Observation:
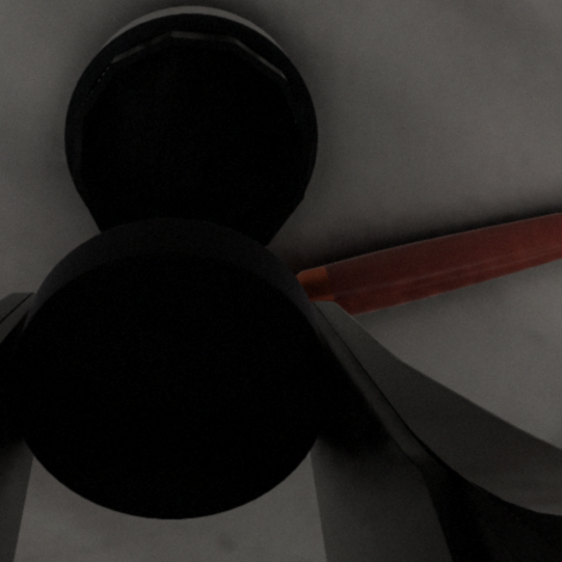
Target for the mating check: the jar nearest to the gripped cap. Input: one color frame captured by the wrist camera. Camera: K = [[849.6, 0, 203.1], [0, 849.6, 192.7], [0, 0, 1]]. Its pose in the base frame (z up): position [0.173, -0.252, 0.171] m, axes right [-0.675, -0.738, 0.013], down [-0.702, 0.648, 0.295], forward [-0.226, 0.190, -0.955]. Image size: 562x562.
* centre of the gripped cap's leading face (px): [172, 349]
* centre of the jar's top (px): [191, 158]
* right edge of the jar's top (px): [312, 162]
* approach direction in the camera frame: [-0.01, -0.29, 0.96]
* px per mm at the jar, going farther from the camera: 5.7
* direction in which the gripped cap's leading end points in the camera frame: [-0.01, -0.39, 0.92]
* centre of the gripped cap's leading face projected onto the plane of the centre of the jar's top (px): [174, 306]
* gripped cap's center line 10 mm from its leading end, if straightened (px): [170, 381]

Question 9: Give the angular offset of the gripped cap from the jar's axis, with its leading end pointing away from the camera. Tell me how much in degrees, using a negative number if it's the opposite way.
-6

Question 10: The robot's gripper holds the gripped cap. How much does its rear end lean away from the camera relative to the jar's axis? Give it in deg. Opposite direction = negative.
6

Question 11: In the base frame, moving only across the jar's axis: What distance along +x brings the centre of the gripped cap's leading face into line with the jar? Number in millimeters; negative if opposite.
18.2

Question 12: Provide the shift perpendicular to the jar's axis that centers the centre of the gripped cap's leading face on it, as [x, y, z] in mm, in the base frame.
[18.2, -21.0, 0.0]

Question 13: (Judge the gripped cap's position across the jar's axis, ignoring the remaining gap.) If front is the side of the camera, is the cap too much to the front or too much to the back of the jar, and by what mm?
Too much to the back, 27.8 mm.

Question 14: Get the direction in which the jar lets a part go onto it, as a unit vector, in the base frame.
[0.00, 0.00, -1.00]

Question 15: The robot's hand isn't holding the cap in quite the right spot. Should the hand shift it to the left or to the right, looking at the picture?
It should shift it to the right.

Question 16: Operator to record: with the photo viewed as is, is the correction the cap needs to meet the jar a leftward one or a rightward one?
Rightward
